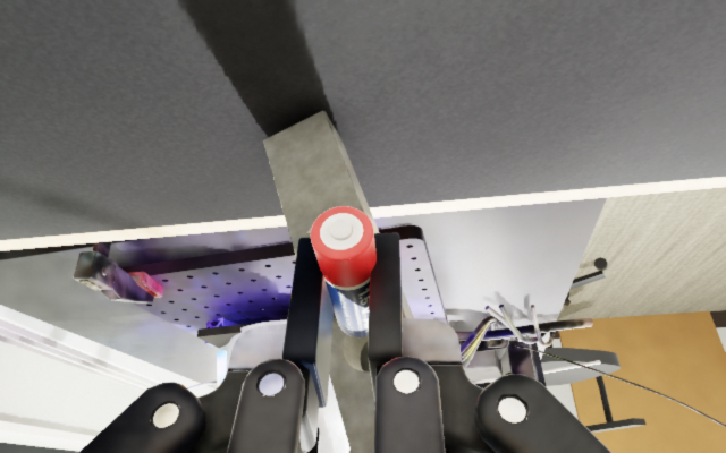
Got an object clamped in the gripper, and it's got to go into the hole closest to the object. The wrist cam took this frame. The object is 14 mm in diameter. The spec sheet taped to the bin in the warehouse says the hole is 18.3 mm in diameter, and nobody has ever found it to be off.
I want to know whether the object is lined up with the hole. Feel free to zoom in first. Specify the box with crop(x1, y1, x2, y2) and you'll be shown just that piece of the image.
crop(240, 200, 480, 440)
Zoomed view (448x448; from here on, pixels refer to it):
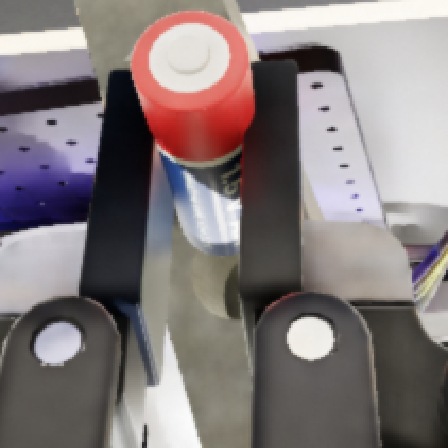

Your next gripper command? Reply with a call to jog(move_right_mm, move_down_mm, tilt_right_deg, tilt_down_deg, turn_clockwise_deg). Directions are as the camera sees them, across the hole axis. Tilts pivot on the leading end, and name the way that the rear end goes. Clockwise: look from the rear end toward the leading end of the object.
jog(-6.1, 1.7, -14, 4, 0)
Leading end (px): (223, 216)
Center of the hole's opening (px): (237, 269)
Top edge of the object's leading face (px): (224, 176)
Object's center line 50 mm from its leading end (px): (188, 55)
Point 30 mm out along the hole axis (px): (180, 223)
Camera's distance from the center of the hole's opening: 17.8 cm
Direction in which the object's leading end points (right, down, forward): [0.08, 0.53, 0.84]
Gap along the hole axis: 26 mm
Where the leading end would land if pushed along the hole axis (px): (268, 257)
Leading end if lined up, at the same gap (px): (188, 230)
